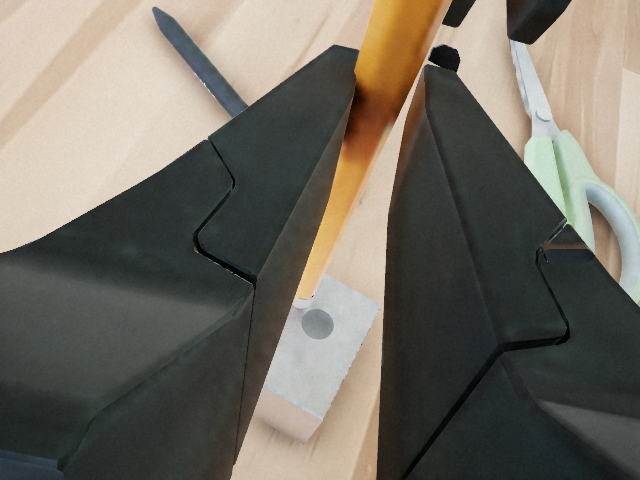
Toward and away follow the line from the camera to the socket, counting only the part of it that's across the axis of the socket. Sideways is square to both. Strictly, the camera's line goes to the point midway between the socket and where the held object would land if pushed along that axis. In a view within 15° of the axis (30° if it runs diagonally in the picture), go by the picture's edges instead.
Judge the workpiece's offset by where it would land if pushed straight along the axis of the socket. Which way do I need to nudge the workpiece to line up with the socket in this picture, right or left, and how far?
Right, 8.7 mm

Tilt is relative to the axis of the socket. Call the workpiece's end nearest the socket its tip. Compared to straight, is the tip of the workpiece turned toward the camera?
No

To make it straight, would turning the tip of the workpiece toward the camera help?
Yes

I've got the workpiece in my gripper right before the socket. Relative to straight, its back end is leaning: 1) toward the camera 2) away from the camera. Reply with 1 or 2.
1

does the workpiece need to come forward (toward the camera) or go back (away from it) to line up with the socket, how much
forward, 3.4 mm
